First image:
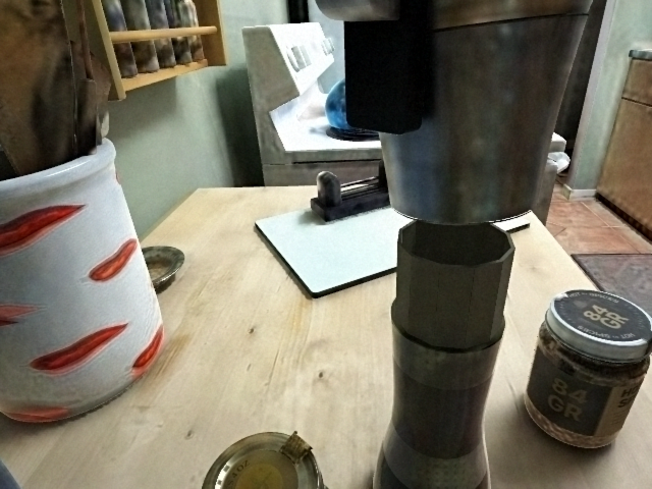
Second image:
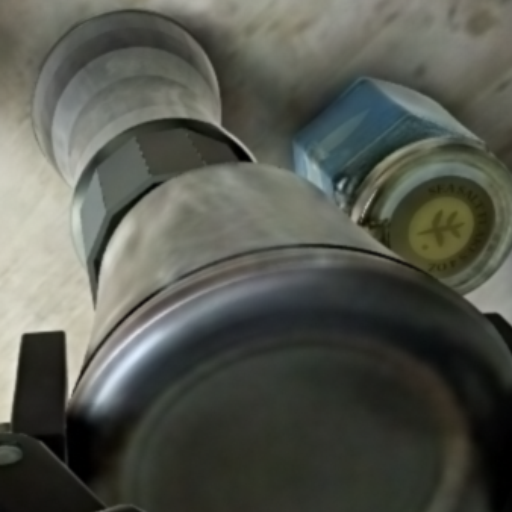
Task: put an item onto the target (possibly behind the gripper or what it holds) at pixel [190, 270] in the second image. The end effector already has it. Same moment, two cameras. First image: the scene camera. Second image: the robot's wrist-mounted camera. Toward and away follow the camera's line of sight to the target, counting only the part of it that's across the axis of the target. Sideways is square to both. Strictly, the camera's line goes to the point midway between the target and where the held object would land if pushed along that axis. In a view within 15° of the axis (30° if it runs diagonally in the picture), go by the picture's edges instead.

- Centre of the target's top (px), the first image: (453, 238)
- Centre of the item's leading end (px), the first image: (460, 199)
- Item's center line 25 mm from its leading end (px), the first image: (462, 125)
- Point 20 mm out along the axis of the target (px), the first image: (458, 188)
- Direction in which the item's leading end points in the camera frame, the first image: [0.11, 0.91, 0.40]
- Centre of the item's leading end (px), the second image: (226, 283)
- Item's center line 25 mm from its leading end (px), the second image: (249, 349)
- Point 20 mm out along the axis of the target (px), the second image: (204, 306)
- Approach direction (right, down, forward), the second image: [-0.03, -0.45, 0.89]
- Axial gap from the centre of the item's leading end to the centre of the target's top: 18.2 mm
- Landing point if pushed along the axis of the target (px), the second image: (211, 252)
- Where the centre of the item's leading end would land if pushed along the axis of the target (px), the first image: (455, 245)
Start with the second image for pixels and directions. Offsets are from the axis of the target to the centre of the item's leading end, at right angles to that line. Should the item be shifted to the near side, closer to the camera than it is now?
No
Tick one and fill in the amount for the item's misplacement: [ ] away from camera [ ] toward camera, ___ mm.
Toward camera, 1.7 mm
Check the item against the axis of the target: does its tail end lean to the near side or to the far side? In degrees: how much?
4 degrees to the far side
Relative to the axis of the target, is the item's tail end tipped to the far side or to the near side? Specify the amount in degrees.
4 degrees to the far side
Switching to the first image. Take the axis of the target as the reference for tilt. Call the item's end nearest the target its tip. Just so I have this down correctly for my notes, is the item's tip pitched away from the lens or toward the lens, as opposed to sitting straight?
Toward
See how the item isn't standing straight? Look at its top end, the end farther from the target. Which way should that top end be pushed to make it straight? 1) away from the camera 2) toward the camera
2
